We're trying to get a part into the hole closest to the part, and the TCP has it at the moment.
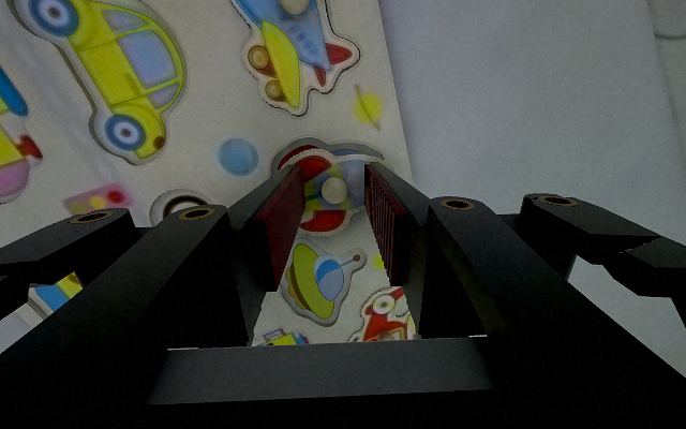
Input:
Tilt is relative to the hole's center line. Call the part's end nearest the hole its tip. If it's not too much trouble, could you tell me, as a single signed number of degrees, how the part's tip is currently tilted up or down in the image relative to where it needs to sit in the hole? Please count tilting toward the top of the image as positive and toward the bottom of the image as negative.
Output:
-7°
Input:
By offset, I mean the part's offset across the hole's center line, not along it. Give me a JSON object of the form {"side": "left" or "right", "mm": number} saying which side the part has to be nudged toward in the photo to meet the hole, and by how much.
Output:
{"side": "left", "mm": 3}
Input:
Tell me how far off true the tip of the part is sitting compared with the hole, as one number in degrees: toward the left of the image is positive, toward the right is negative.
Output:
-9°
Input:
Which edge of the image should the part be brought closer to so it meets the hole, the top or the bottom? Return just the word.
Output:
top
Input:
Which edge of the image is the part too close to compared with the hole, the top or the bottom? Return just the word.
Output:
bottom
